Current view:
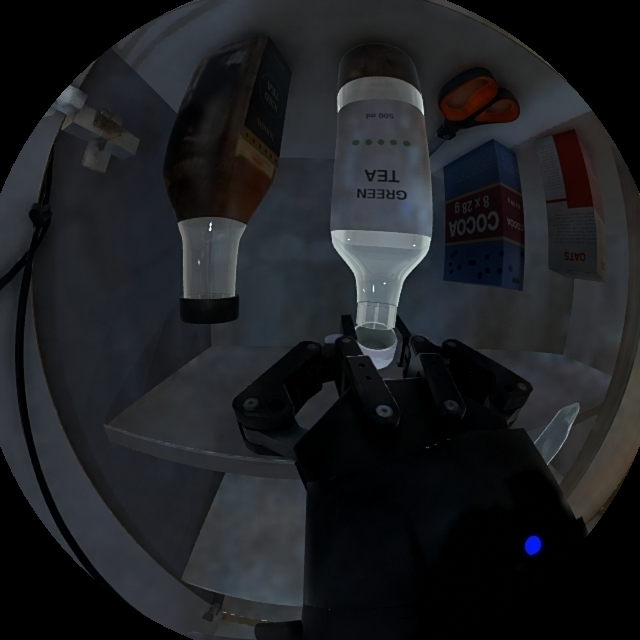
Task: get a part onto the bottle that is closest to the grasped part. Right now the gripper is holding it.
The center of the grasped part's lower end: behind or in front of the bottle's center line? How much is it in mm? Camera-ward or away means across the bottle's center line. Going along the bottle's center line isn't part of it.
Unclear from this view: probably between 11 mm in front and 3 mm behind. A closer look or another angle would help.
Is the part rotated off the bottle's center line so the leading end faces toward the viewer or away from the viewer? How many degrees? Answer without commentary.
Toward, 25°
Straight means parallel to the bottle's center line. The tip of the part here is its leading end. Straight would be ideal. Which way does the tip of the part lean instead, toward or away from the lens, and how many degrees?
Toward the lens, 25°
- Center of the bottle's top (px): (375, 325)
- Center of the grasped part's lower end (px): (375, 335)
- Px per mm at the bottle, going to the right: 1.6
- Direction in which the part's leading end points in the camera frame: [-0.01, -0.81, -0.58]
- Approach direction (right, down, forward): [0.06, -0.98, -0.19]
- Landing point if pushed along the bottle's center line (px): (376, 325)
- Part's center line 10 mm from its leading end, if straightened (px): (373, 350)
